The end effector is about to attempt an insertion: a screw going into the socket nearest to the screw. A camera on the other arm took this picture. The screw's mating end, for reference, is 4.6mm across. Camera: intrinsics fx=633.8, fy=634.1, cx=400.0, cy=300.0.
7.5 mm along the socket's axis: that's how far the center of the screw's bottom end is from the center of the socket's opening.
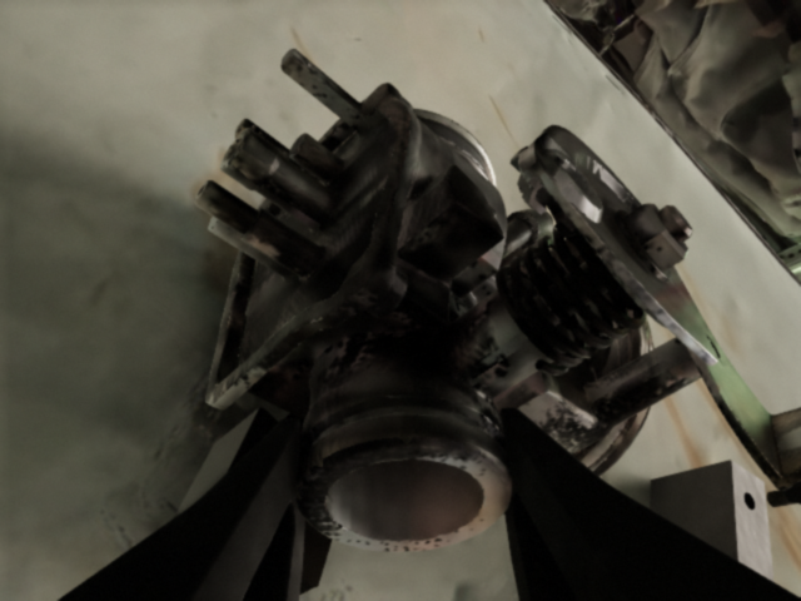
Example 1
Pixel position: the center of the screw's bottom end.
[770, 499]
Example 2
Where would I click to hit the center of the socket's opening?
[749, 501]
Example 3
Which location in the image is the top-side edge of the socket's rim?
[746, 492]
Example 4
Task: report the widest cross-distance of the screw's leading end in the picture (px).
17
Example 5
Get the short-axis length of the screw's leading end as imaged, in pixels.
8
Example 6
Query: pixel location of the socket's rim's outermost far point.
[754, 500]
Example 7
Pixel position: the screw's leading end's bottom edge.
[773, 507]
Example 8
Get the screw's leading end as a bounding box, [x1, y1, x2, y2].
[765, 491, 775, 507]
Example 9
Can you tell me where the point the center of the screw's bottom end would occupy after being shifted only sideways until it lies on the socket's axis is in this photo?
[772, 496]
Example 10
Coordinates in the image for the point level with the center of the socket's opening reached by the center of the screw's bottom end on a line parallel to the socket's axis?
[747, 504]
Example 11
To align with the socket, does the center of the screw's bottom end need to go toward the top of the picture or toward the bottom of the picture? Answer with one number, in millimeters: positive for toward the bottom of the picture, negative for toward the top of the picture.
-0.7
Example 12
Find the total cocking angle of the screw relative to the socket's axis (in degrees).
2
